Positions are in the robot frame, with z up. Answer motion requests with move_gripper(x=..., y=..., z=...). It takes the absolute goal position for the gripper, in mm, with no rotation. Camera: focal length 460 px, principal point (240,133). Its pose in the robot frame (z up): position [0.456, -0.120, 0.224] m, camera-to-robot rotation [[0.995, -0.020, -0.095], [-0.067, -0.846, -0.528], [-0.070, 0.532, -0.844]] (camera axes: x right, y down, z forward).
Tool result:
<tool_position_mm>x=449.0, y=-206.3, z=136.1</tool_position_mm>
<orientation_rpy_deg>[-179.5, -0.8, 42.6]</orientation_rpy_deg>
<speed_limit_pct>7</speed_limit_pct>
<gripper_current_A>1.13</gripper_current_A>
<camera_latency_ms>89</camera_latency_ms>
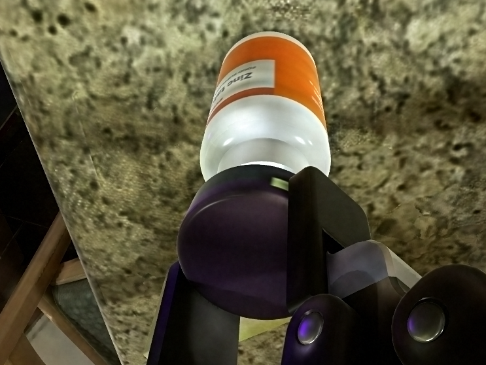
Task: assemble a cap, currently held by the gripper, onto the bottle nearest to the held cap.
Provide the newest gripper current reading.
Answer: 1.13 A
